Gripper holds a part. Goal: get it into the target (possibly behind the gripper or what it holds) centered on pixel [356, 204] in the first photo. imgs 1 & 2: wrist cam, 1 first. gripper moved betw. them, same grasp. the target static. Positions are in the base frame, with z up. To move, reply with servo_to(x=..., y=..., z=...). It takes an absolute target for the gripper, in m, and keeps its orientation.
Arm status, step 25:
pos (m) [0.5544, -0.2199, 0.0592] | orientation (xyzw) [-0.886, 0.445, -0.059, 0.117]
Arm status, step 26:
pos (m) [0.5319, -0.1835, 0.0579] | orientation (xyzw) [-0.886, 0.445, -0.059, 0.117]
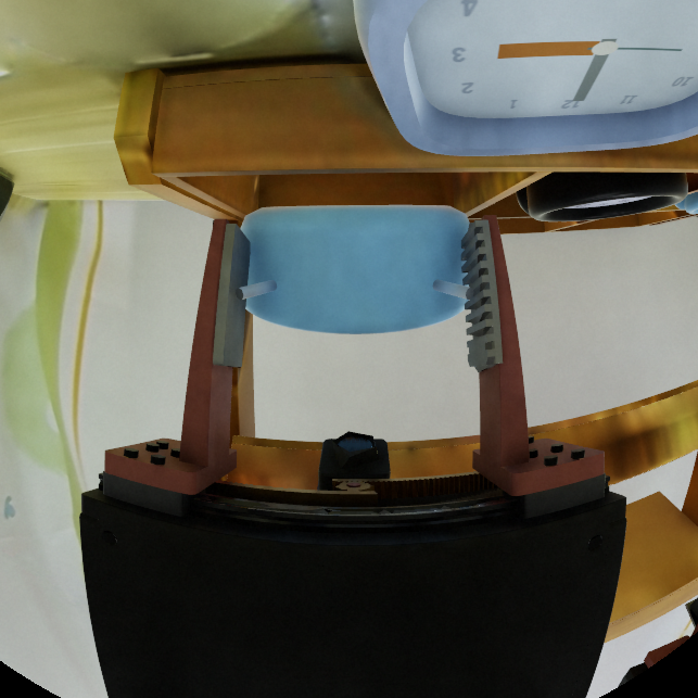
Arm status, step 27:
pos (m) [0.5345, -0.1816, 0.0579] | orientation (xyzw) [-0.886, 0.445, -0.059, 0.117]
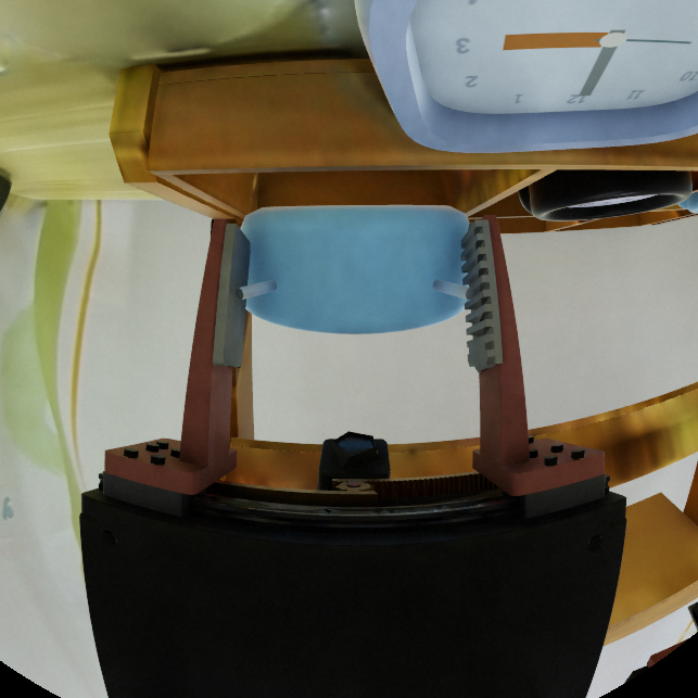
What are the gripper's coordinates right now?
[0.5345, -0.1816, 0.0579]
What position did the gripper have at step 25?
[0.5544, -0.2199, 0.0592]
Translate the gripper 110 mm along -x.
servo_to(x=0.4245, y=-0.1816, z=0.0579)
